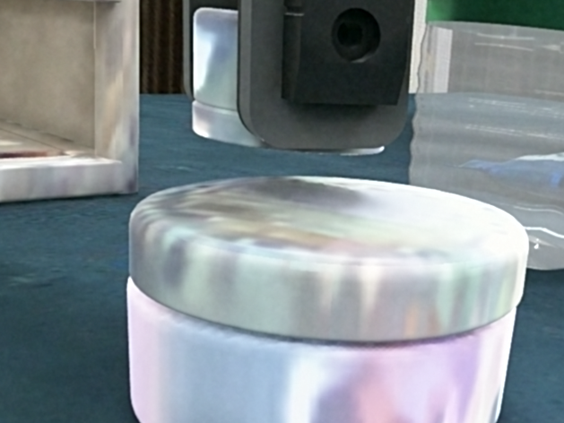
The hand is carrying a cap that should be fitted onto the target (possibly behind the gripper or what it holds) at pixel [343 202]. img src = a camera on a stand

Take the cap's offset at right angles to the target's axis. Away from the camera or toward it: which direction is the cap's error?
Away from the camera.
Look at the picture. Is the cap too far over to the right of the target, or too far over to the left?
left
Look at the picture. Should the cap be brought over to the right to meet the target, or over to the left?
right
